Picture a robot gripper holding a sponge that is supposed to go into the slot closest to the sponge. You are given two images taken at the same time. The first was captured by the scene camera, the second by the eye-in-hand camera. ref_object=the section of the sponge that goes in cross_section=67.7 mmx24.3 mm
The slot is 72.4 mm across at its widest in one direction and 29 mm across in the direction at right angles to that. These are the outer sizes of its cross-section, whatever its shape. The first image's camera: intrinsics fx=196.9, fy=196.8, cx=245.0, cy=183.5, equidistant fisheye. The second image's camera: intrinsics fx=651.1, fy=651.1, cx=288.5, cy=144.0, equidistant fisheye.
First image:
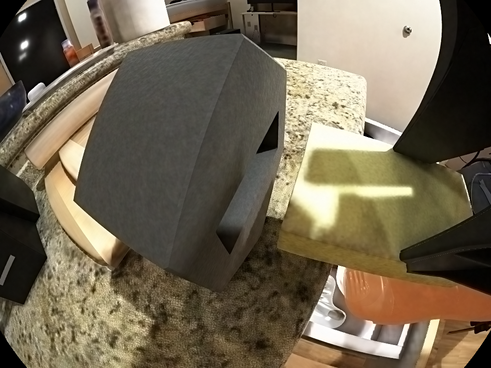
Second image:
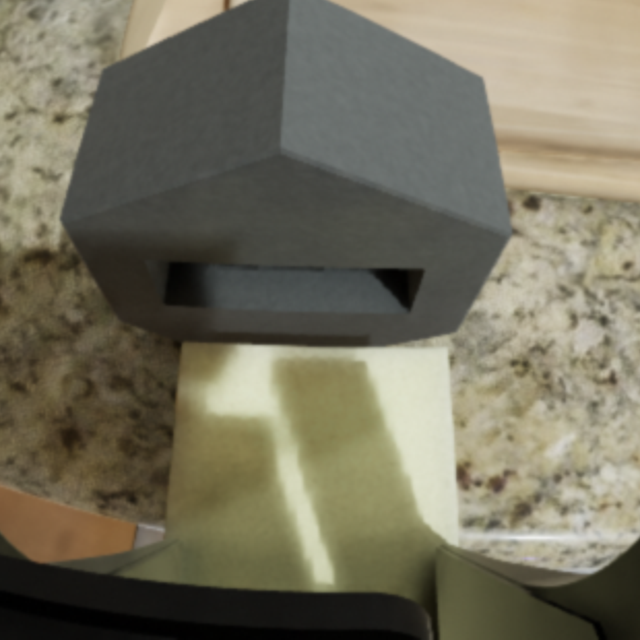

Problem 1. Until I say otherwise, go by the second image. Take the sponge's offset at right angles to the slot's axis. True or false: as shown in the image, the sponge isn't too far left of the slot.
True
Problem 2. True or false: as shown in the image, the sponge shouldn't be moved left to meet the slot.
False
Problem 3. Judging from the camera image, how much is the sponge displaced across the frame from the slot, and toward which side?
8.6 mm toward the right
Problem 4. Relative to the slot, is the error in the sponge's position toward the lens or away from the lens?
Away from the lens
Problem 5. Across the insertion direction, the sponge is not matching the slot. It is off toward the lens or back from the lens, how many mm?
Back from the lens, 4.7 mm.
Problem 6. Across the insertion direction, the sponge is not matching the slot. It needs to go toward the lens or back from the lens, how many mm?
Toward the lens, 4.7 mm.
